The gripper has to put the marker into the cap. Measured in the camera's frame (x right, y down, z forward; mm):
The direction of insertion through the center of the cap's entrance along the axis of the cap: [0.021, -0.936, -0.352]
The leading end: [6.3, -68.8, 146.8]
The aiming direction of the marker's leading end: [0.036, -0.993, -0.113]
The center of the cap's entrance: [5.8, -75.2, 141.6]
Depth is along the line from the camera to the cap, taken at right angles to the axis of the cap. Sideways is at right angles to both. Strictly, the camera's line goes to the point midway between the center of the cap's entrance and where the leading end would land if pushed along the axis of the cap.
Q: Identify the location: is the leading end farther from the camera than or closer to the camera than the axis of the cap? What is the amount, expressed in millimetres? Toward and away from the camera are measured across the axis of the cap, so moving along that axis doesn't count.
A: Farther, 3 mm
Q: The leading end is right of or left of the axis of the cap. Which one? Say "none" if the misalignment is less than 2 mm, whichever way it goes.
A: none
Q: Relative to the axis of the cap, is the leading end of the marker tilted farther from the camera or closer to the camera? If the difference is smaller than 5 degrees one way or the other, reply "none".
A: Farther
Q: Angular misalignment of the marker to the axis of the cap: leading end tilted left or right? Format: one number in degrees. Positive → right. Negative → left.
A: 0
